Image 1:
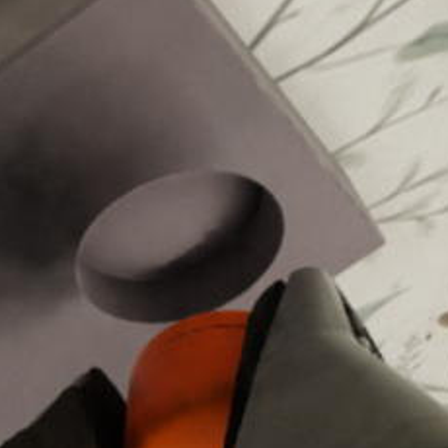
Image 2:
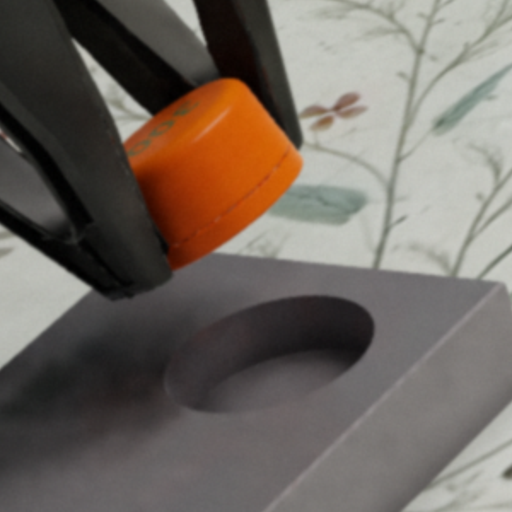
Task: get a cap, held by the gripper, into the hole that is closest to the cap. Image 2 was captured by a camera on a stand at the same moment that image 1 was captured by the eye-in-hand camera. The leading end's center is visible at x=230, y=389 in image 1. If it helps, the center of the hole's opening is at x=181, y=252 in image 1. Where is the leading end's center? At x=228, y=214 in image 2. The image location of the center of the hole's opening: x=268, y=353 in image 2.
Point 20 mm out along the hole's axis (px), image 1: x=215, y=344
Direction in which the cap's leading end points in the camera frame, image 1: [0.03, -0.39, 0.92]
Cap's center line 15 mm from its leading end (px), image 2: x=173, y=142
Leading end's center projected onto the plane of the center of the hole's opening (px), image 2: x=274, y=357
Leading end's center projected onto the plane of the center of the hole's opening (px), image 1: x=183, y=261
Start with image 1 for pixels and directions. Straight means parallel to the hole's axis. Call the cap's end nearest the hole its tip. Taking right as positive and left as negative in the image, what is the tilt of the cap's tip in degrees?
12°
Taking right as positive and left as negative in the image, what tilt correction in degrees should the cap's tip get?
-12°
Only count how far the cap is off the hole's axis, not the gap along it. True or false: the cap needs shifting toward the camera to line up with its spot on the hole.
True
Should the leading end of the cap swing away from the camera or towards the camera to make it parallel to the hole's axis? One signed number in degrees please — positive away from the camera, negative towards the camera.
-19
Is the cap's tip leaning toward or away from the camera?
It's leaning away from the camera.
